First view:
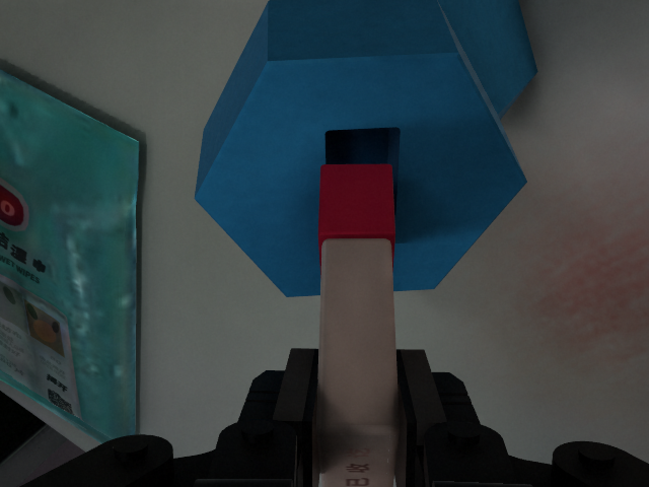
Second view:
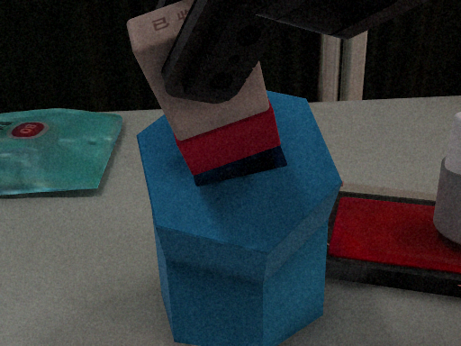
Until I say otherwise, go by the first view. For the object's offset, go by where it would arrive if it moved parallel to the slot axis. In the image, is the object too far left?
Yes

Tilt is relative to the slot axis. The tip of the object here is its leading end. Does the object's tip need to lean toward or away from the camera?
It needs to lean away from the camera.

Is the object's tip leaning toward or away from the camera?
It's leaning toward the camera.

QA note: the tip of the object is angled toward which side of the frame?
Right

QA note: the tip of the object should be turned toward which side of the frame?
Left

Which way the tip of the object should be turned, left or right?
It should be turned to the left.

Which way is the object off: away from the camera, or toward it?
away

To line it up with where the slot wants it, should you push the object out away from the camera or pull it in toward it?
Pull in

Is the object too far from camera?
Yes
